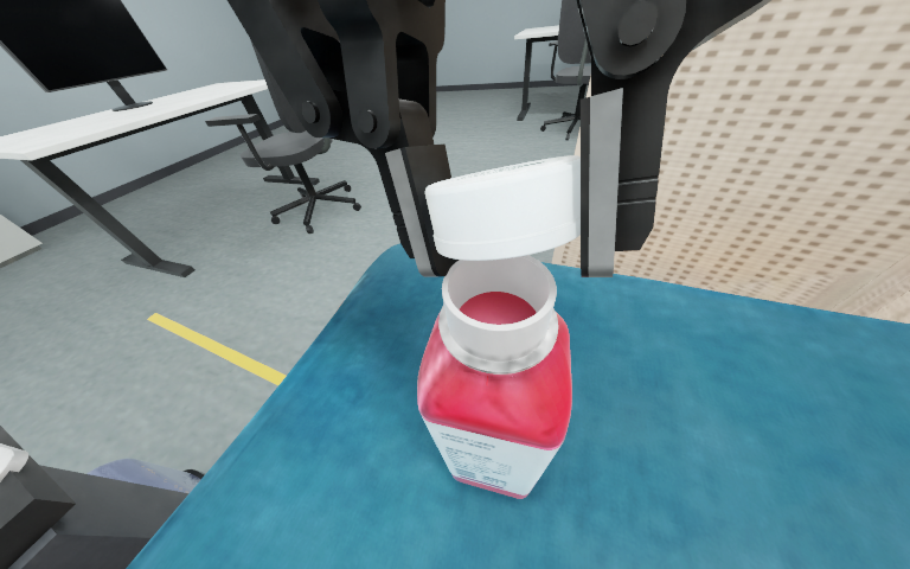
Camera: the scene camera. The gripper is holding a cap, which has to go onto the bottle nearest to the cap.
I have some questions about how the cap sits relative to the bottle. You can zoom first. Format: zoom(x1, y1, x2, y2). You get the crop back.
zoom(390, 150, 630, 390)
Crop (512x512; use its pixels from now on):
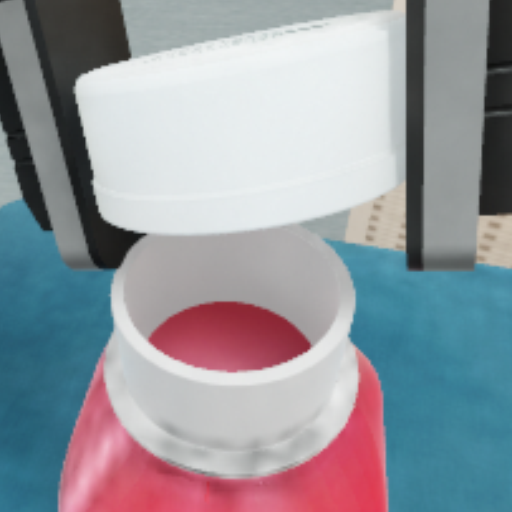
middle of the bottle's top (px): (229, 284)
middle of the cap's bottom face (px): (247, 180)
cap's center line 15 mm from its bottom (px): (233, 60)
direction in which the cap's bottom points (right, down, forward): [0.19, 0.90, 0.39]
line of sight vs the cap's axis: 75°
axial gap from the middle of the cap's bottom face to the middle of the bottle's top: 1.30 cm
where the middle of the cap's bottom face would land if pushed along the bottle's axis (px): (244, 253)
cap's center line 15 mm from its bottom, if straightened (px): (253, 70)
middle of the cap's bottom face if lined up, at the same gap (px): (231, 211)
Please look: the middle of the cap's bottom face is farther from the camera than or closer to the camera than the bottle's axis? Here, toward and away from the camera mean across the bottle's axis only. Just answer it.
farther
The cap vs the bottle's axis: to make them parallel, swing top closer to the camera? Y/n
yes
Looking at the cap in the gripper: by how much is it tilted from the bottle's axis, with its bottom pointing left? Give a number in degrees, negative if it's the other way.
-9
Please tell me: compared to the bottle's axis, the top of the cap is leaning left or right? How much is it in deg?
left, 9°
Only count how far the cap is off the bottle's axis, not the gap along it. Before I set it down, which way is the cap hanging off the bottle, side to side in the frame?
Right
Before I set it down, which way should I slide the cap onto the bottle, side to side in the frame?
Left
